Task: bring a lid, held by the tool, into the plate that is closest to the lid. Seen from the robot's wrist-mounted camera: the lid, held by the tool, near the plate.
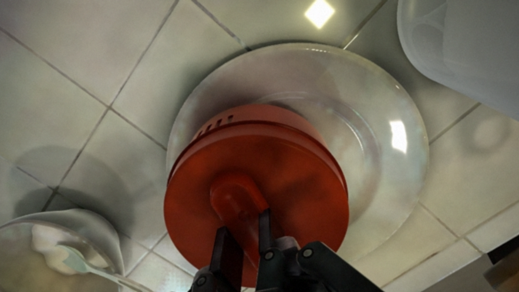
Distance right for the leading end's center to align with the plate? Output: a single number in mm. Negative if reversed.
+27.4
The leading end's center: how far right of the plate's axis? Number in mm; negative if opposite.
-27.4
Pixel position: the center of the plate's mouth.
[291, 183]
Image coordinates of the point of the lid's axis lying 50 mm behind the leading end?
[255, 212]
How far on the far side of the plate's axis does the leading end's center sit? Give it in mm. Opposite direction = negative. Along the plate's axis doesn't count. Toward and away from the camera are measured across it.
-10.3
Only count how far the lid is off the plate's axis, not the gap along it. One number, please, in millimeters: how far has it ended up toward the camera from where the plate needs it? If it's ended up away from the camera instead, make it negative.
+10.3 mm
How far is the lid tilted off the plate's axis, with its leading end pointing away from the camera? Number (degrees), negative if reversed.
0
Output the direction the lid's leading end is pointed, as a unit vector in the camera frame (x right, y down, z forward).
[0.07, -0.46, 0.89]
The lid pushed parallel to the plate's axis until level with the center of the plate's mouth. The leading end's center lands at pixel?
[257, 173]
